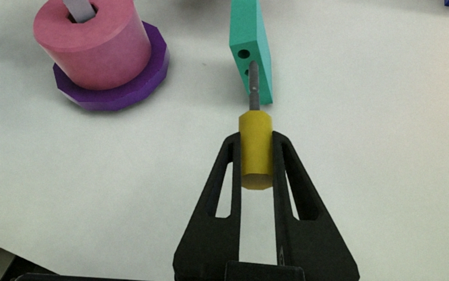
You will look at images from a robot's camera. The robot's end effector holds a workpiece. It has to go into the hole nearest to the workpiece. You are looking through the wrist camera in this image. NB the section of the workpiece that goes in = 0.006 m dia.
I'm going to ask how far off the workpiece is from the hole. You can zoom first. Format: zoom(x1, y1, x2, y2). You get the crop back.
zoom(200, 40, 300, 140)
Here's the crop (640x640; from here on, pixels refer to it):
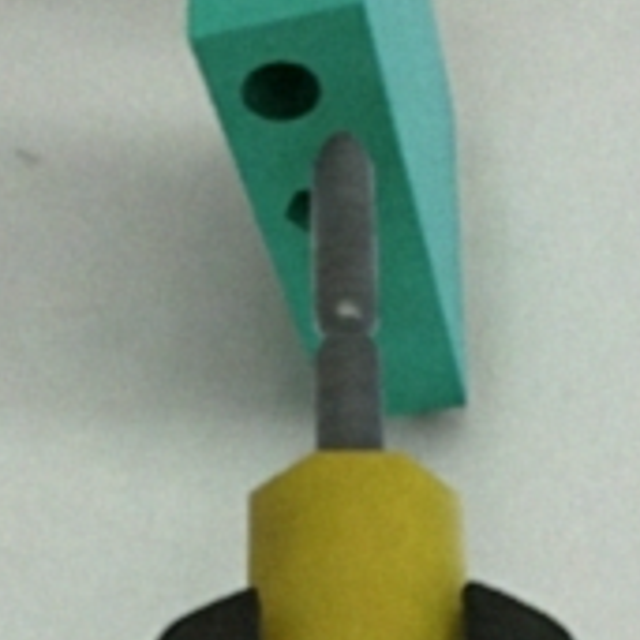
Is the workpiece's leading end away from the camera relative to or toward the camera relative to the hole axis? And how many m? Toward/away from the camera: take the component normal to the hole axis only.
Toward, 0.0002 m
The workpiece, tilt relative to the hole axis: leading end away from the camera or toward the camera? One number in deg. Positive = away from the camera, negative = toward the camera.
+7.9
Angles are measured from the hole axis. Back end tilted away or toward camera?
toward
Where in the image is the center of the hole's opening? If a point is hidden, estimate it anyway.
(280, 92)
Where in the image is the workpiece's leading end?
(341, 143)
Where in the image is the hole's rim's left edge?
(240, 93)
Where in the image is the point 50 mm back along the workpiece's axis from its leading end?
(352, 541)
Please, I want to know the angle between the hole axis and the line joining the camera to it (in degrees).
44.6°
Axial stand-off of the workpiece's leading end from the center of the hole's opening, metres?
0.0072 m
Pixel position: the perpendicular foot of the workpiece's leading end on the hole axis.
(279, 146)
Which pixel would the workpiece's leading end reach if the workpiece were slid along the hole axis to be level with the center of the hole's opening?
(341, 89)
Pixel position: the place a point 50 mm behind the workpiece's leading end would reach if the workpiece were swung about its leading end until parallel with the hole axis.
(343, 587)
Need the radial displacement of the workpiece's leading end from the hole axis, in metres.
0.0061 m
